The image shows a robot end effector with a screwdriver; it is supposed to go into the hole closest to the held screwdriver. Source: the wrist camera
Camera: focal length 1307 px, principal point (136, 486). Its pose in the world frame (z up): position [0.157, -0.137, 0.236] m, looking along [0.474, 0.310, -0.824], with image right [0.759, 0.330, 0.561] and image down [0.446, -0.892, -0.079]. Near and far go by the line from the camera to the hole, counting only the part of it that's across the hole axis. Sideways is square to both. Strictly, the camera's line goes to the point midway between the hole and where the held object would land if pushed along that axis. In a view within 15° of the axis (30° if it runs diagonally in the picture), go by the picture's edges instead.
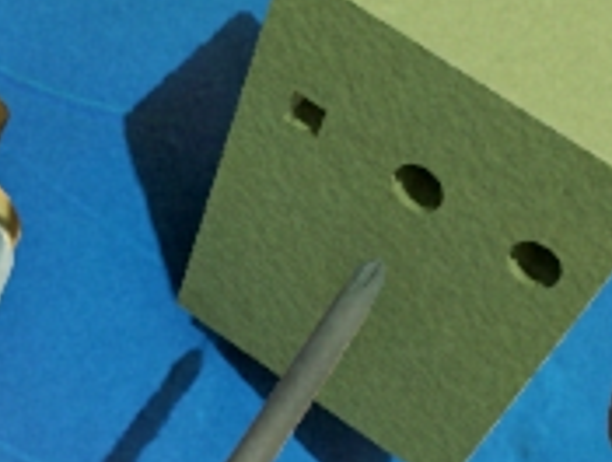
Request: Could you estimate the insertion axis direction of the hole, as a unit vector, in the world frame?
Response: [0.37, 0.93, 0.00]
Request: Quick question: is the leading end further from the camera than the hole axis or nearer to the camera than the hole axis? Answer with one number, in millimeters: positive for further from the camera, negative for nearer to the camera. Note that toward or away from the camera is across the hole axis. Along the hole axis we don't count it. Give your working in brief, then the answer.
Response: Leading end at (380, 260), hole at (417, 188)
Gap along the axis ≈ 16.4 mm
Pushed straight in, it lands at (427, 206)
Its miss has a component of 7.2 px further from the camera
Scale that way ≈ 4.2 px/mm
Offset = 7.2 / 4.2 = 1.7 mm
So: +1.7
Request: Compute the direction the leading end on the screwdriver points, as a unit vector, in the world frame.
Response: [0.29, 0.96, -0.05]
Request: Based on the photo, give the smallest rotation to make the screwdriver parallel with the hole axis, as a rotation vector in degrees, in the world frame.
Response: [3, -1, -5]
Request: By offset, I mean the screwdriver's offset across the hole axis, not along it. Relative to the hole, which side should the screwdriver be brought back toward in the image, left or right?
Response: Left
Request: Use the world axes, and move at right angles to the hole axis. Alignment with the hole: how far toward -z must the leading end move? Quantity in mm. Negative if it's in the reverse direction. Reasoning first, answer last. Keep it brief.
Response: Move to the right ≈ -3.3 mm, along [0.86, -0.34, 0.39]
Move further from the camera ≈ -1.7 mm, along [0.36, -0.14, -0.92]
z: -3.3 × 0.39 + -1.7 × -0.92 = 0.3 mm
So: -0.3
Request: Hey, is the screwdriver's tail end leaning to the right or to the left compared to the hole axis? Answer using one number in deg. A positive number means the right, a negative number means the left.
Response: +6
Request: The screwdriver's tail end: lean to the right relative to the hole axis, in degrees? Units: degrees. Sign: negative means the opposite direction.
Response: +6
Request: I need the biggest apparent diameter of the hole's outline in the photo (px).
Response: 57 px
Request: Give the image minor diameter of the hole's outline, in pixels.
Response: 42 px
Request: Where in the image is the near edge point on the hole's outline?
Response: (431, 172)
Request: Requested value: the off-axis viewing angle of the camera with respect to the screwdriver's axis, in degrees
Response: 48°
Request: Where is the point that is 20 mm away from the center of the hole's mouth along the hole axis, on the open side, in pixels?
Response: (359, 255)
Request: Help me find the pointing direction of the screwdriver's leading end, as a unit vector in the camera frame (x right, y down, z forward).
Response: [0.50, -0.72, 0.48]
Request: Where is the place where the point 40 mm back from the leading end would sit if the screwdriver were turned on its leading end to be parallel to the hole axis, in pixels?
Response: (252, 410)
